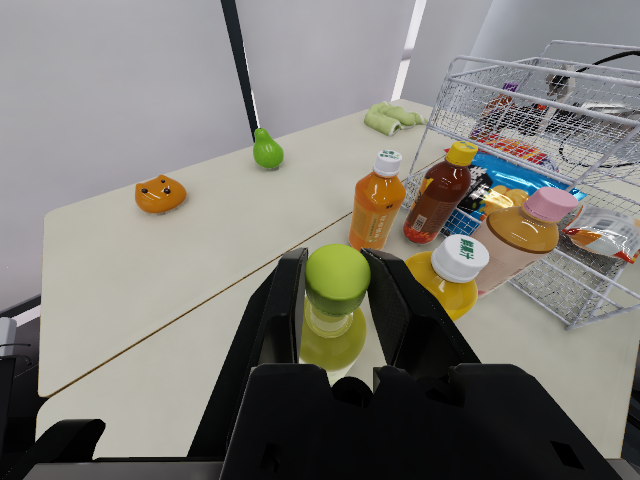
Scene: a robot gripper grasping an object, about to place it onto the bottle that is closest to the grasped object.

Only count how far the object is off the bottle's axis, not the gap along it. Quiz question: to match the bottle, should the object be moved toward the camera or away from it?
Away from it
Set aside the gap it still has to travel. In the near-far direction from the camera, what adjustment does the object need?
Move it farther from the camera.
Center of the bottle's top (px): (330, 301)
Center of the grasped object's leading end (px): (334, 287)
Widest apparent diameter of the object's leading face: 59 px
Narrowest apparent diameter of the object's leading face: 54 px
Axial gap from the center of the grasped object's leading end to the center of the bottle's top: 22.4 mm
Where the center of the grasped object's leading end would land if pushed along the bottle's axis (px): (332, 305)
